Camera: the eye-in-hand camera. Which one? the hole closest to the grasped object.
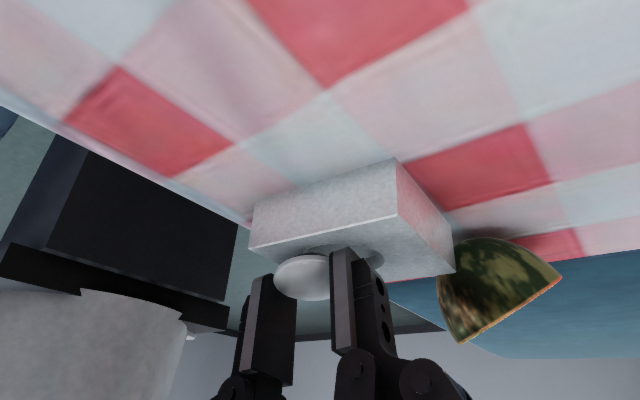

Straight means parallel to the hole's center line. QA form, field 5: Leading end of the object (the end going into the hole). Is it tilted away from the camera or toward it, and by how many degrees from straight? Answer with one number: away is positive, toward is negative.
13.4°

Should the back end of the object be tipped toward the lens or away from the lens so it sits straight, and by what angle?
Away from the lens, 13.4°

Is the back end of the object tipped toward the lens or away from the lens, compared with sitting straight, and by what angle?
Toward the lens, 13.4°

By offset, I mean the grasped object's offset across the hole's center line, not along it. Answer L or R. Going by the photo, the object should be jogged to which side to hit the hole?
R

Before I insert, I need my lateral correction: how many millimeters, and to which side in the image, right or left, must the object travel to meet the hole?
12 mm, right

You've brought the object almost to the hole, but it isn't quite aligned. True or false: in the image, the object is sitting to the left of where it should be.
True

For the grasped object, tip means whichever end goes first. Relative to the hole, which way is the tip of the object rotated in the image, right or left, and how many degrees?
Left, 3.3 degrees

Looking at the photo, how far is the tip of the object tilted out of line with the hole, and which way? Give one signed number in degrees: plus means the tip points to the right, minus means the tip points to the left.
-3.3°

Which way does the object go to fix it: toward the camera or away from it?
Toward the camera, 2 mm.

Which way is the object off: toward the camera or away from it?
Away from the camera, 2 mm.

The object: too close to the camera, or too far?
Too far
